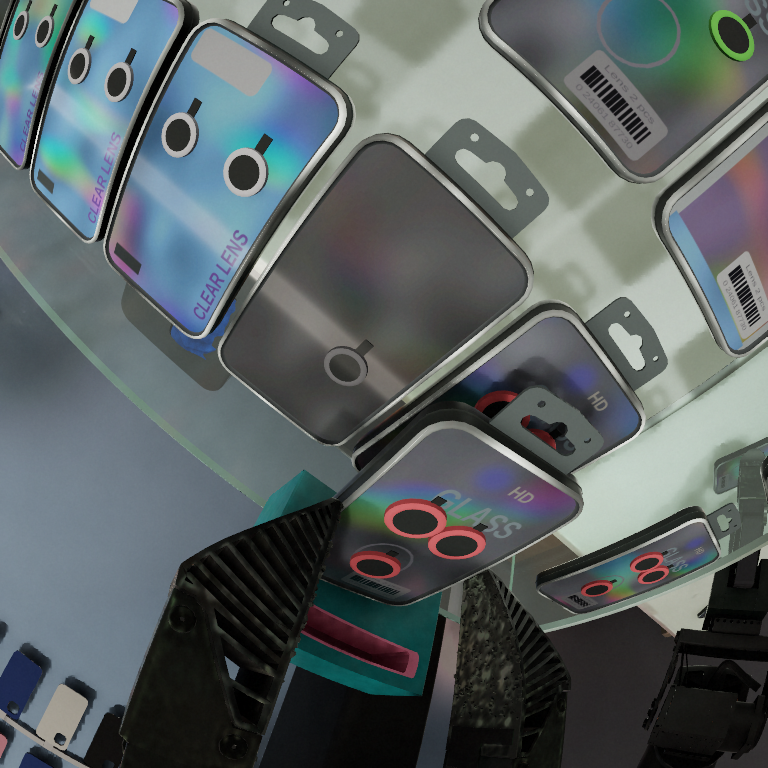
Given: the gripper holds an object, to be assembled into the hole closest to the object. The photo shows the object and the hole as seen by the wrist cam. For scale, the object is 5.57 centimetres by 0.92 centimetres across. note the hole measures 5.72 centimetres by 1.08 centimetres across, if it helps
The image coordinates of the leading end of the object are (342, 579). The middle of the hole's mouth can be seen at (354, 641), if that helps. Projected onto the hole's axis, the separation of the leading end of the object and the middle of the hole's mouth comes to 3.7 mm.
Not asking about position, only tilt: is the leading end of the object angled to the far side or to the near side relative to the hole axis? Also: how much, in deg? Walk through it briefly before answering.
Leading end at (342, 579)
50 mm back along its center line: (423, 531)
If it were straight, that would be at (435, 548)
The difference has a component of 6.0 px to the near side
At about 2.23 px/mm, that's 6.0 / 2.23 = 2.7 mm
Its rear end leans asin(2.7 / 50) = 3° that way, so its leading end points to the far side
Answer: Far side, 3 degrees
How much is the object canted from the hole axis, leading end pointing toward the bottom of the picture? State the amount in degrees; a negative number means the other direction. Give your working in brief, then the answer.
Leading end at (342, 579)
50 mm back along its center line: (423, 531)
If it were straight, that would be at (435, 548)
The difference has a component of 18.7 px toward the top of the picture
At about 3.22 px/mm, that's 18.7 / 3.22 = 5.8 mm
Its rear end leans asin(5.8 / 50) = 7° that way, so its leading end points toward the bottom of the picture
Answer: 7
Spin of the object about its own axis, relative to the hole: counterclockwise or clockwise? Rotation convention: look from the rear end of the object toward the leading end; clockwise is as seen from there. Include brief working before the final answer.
Across its leading end, its midline runs from (288, 556) to (392, 598)
Matched to the hole, that would run from (290, 551) to (391, 602)
So it's rolled about 5° counterclockwise
Answer: Counterclockwise
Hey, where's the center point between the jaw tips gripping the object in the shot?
(423, 510)
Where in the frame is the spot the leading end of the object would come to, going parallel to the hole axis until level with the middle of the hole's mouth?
(337, 581)
